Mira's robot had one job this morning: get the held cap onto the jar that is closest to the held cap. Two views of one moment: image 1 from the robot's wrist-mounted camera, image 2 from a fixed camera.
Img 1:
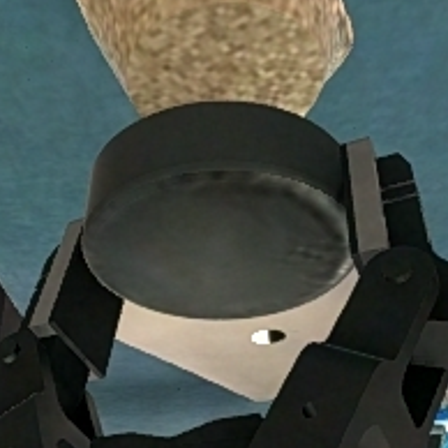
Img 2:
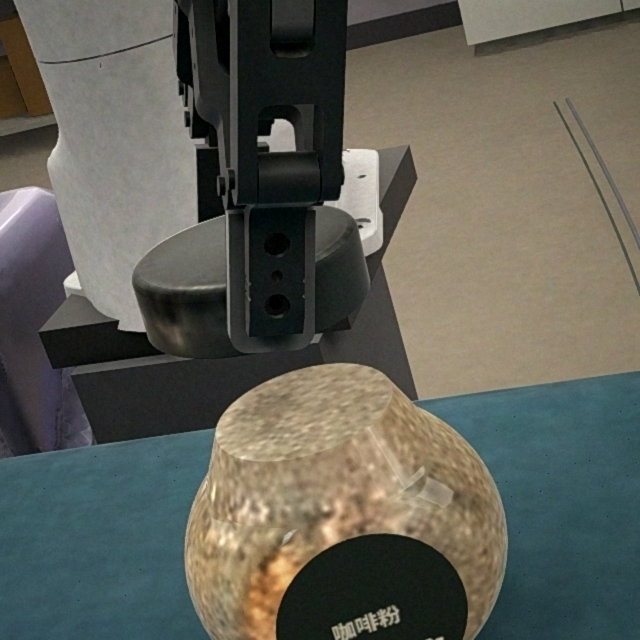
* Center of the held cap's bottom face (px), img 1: (221, 195)
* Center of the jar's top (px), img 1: (225, 84)
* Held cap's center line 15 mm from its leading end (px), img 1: (222, 245)
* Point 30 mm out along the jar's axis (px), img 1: (231, 171)
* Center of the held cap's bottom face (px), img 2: (258, 306)
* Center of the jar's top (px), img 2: (303, 409)
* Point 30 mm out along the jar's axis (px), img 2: (275, 320)
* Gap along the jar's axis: 34.0 mm
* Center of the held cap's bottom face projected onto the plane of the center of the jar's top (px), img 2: (290, 407)
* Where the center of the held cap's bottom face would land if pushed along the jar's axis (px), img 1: (215, 96)

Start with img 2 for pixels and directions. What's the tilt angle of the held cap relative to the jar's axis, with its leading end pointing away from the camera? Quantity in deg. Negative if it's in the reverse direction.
-1

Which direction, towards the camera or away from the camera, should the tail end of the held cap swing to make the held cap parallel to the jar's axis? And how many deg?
Towards, 1°

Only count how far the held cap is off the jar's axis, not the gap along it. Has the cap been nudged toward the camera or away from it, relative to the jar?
Away from it

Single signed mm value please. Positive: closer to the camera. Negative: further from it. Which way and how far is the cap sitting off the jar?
-4.1

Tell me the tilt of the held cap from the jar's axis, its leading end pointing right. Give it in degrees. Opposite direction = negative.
-3
